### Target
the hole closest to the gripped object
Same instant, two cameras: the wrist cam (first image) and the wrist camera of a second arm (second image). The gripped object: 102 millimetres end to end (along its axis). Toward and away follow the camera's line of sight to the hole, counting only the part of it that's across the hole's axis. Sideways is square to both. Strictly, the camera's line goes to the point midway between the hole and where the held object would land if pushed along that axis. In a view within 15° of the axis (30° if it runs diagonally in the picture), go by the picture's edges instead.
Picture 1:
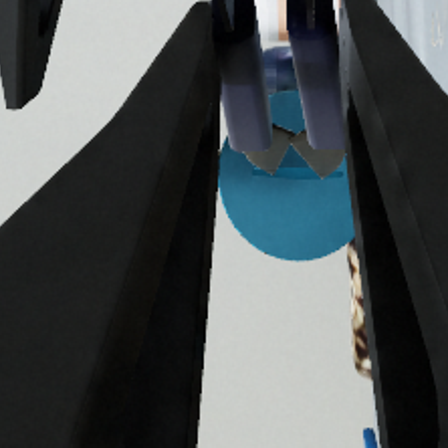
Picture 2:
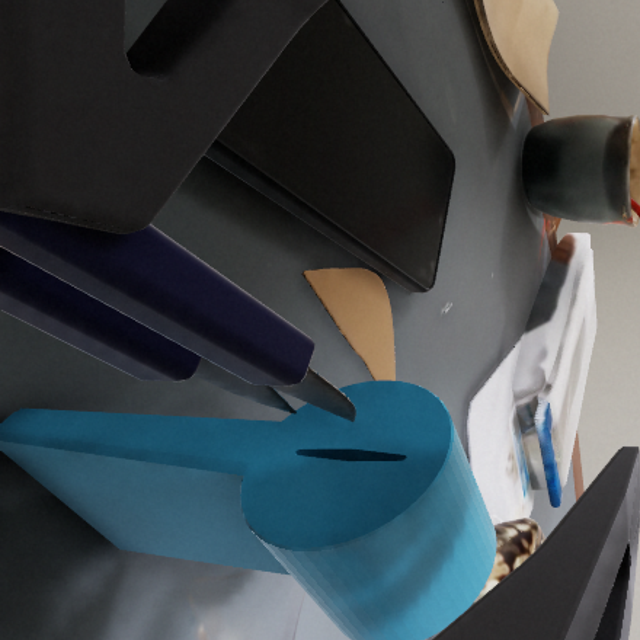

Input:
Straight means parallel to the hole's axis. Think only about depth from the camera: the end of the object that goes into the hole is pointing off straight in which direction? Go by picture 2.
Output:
Away from the camera

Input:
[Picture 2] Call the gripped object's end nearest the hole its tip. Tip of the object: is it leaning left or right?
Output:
Right.

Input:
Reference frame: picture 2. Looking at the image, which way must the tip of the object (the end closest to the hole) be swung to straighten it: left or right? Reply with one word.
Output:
left
